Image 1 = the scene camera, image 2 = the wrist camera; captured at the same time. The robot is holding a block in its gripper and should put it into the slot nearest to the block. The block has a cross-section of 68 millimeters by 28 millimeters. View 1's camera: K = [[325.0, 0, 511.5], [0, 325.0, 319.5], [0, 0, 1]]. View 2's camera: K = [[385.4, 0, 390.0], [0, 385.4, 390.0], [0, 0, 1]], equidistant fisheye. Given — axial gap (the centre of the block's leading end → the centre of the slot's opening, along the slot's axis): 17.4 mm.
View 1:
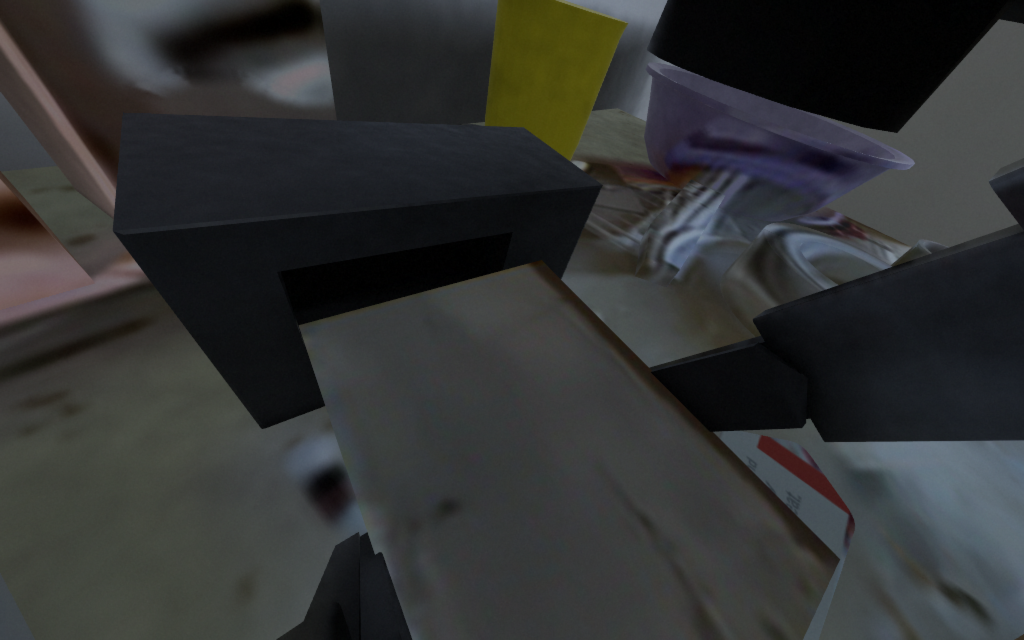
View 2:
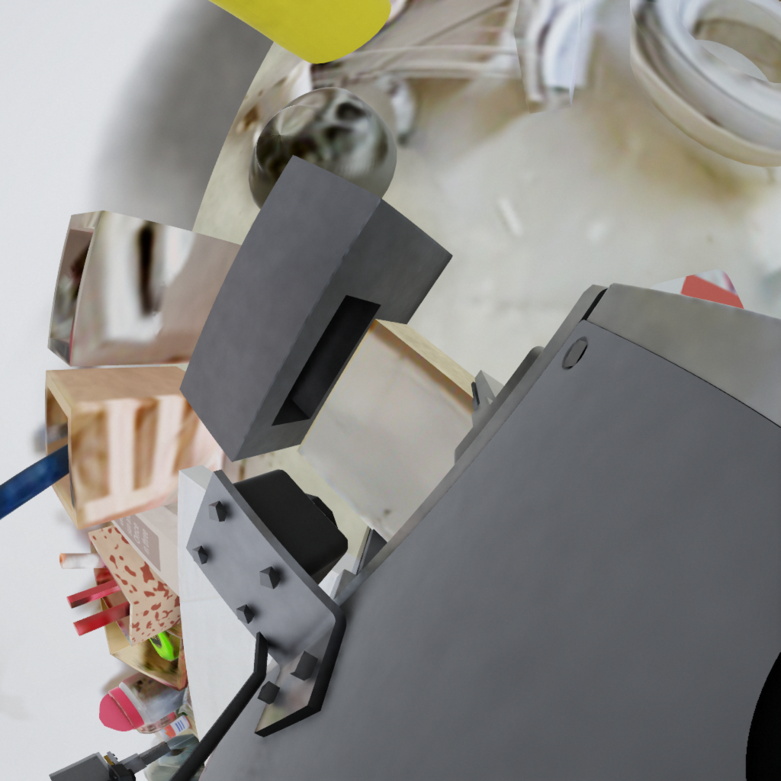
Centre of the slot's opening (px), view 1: (416,285)
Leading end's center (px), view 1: (441,321)
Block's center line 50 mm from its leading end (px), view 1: (540,474)
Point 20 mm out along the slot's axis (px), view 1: (443,328)
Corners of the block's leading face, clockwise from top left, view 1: (298,325), (541,260), (522,318), (326,391)
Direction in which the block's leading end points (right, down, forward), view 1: [-0.55, -0.68, 0.48]
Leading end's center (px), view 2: (351,388)
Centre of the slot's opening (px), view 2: (325,365)
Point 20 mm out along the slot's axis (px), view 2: (355,393)
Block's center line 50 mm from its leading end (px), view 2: (438,467)
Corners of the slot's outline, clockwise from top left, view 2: (346,294), (381,304), (310,418), (270,426)
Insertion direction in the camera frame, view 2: [-0.71, -0.63, 0.32]
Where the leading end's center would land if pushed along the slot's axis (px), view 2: (325,363)
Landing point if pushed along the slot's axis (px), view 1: (418,283)

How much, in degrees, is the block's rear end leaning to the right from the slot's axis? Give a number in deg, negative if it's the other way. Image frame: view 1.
0.6

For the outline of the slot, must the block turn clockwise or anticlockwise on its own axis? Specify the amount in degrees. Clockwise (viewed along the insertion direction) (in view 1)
Clockwise, 1.5°

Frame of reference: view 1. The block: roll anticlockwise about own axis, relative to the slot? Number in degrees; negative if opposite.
1.5

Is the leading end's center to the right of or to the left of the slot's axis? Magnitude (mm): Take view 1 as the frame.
Right, 1 mm

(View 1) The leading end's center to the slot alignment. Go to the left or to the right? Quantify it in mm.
Left, 1 mm
